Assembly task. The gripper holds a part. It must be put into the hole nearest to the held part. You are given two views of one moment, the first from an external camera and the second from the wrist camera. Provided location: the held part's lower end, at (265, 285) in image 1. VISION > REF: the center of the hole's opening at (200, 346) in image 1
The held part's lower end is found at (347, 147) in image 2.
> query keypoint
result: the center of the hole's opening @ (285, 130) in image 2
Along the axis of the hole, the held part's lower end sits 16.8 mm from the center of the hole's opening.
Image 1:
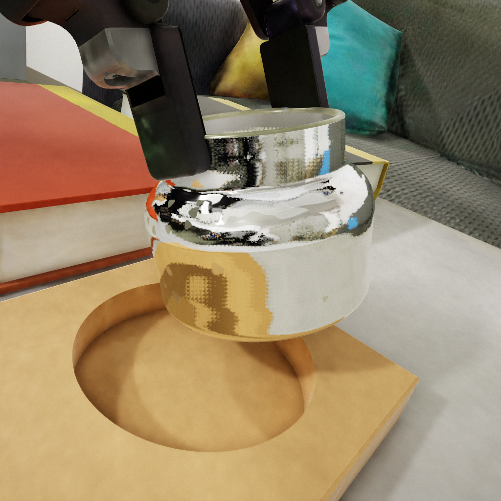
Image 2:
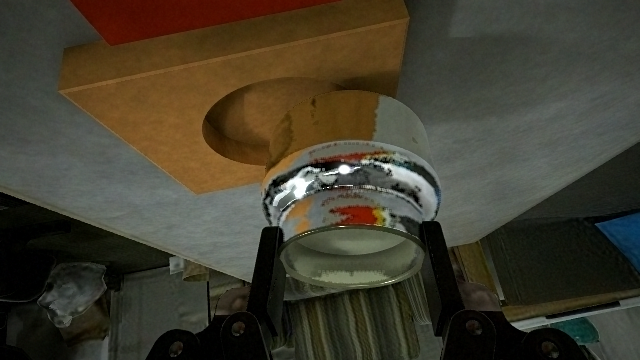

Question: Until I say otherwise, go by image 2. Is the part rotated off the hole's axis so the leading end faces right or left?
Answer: right

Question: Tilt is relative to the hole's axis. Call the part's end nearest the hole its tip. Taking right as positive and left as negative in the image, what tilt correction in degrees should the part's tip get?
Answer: -9°

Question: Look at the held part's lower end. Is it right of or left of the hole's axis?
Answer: right

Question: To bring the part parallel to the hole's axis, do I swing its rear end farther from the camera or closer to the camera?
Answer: farther

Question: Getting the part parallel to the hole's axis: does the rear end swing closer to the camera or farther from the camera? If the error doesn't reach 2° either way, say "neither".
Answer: farther

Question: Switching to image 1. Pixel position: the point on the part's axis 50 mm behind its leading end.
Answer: (254, 156)

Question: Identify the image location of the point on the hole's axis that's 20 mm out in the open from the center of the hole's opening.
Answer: (210, 300)

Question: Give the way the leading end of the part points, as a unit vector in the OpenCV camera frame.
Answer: [0.09, 0.91, 0.40]

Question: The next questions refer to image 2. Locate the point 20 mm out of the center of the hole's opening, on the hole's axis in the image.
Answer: (290, 163)

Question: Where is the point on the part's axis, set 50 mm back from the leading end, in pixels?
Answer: (350, 235)

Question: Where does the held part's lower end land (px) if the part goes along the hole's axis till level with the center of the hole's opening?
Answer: (341, 120)

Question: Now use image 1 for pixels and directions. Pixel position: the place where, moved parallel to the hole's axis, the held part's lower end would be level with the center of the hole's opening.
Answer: (255, 320)

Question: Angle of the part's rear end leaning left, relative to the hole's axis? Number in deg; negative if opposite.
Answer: +18

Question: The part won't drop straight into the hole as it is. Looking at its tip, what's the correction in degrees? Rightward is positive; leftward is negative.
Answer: -18°

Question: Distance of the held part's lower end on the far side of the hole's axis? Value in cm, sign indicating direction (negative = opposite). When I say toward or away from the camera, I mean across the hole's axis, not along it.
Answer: +2.40
